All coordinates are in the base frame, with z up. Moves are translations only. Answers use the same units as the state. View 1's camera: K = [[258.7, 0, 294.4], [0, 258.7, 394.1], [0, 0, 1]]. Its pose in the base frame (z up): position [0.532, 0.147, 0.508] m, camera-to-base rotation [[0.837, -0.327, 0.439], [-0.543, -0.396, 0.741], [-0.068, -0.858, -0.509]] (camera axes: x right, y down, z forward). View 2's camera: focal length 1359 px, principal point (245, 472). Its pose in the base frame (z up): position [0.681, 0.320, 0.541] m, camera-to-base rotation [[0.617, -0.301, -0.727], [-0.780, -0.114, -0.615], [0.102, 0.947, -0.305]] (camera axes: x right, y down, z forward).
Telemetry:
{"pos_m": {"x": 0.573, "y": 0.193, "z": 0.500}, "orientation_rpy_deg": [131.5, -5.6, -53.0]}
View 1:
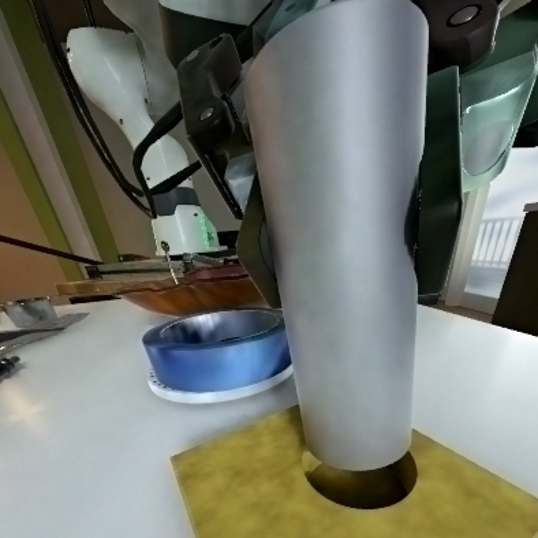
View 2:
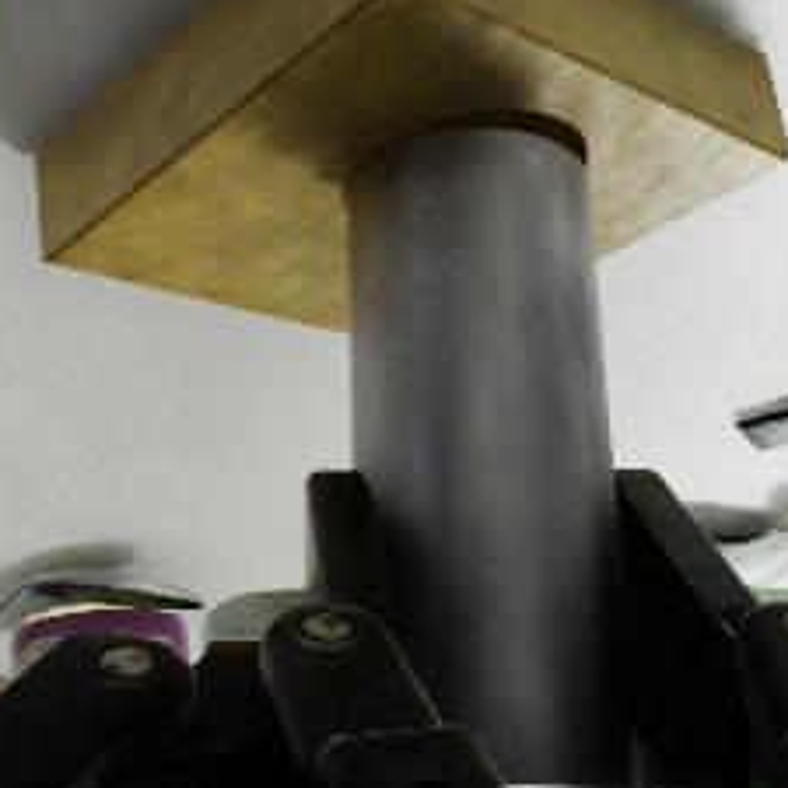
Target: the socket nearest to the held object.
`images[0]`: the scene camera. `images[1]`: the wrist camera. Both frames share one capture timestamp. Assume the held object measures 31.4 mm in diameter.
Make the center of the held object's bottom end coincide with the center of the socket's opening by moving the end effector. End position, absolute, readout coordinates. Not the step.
{"x": 0.570, "y": 0.189, "z": 0.494}
